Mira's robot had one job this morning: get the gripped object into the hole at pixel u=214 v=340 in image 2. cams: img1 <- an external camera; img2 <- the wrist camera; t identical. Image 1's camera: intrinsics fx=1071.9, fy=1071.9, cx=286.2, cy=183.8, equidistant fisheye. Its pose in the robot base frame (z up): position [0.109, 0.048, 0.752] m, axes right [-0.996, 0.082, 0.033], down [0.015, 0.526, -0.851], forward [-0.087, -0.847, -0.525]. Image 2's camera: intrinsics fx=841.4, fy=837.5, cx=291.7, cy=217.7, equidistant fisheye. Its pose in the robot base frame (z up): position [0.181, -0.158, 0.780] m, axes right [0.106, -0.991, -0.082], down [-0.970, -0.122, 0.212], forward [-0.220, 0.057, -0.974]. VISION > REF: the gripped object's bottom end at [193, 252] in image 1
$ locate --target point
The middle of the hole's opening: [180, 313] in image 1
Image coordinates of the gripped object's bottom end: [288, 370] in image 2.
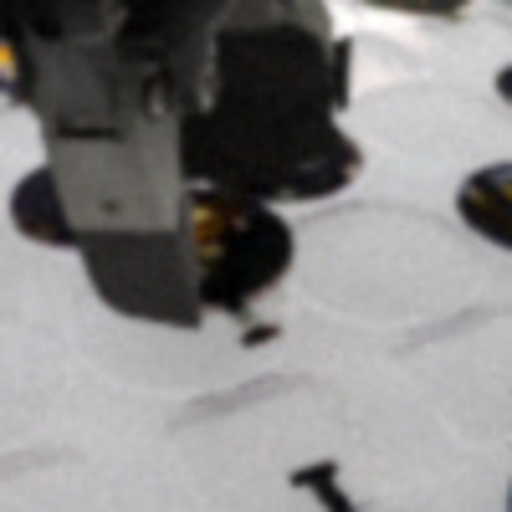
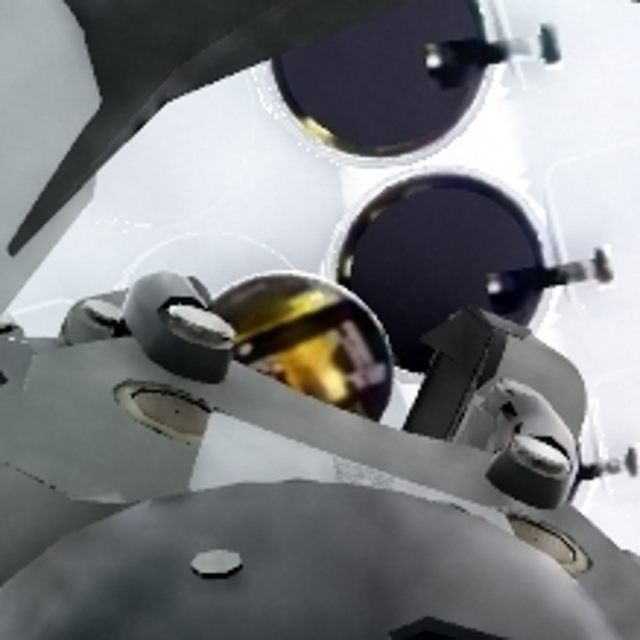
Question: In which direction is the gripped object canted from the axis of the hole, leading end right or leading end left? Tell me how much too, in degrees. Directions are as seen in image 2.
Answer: 1° right
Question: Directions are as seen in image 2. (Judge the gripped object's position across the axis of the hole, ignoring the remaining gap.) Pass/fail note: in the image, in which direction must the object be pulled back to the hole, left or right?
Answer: Left
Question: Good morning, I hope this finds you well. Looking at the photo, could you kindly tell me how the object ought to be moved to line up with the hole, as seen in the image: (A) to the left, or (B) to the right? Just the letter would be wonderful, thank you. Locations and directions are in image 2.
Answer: A
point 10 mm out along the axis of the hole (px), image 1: [179, 276]
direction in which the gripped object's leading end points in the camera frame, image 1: [-0.06, 0.84, 0.54]
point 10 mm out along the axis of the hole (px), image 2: [205, 356]
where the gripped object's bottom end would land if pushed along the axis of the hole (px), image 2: [289, 363]
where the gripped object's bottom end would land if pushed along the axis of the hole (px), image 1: [194, 266]
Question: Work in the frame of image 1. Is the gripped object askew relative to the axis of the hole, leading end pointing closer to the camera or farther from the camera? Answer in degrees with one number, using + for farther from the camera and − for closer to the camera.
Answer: 1
